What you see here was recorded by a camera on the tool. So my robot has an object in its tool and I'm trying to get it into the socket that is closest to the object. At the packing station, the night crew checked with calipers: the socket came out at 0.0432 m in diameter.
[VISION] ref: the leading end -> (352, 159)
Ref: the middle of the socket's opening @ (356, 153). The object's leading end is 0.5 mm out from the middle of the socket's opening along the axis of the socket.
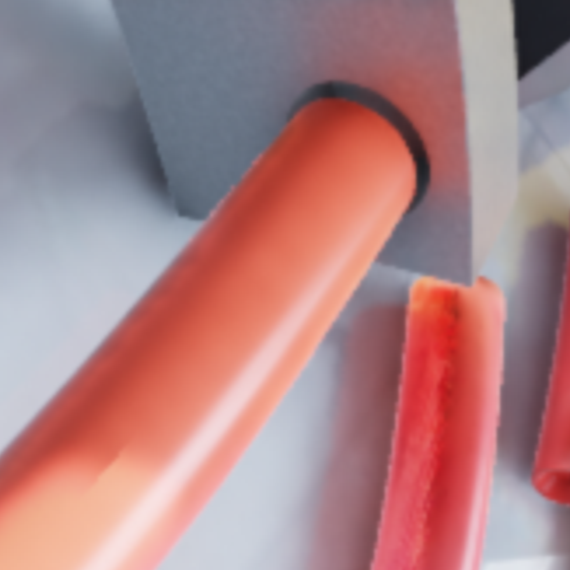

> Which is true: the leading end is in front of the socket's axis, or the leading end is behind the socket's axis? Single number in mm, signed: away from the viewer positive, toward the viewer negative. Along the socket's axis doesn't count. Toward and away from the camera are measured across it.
2.0
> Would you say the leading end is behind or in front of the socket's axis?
behind
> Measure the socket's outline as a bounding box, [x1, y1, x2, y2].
[285, 81, 429, 219]
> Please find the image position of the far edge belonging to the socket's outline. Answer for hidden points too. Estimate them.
(322, 198)
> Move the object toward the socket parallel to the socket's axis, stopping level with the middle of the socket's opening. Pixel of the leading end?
(352, 158)
